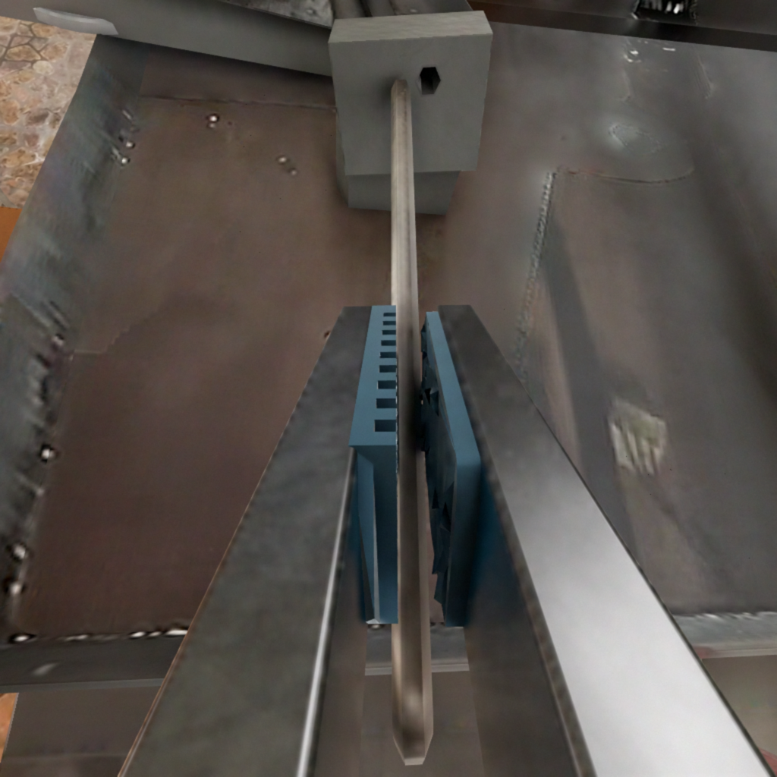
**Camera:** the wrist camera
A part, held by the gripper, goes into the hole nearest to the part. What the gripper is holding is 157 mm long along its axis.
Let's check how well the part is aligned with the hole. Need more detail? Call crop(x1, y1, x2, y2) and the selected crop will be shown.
crop(310, 20, 460, 170)
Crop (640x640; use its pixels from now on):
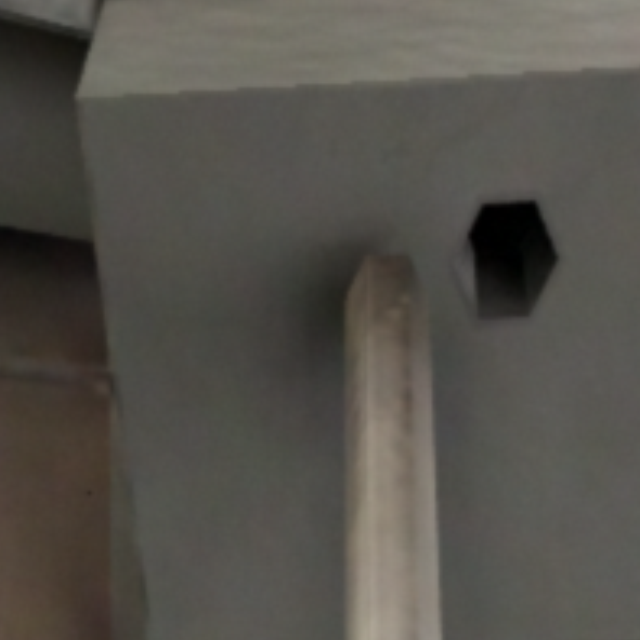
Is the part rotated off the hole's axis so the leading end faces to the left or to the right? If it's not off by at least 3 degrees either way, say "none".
none
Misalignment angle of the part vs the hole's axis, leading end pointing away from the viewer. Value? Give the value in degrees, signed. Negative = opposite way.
-9
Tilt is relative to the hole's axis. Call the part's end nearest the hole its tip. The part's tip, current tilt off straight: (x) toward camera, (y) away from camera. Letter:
x
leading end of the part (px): [386, 296]
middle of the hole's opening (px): [506, 261]
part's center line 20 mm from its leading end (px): [390, 479]
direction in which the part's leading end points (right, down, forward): [0.00, -0.90, 0.45]
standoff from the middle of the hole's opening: 4.1 mm
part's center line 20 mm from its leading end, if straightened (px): [388, 424]
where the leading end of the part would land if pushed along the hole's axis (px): [386, 273]
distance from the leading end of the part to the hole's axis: 8.2 mm
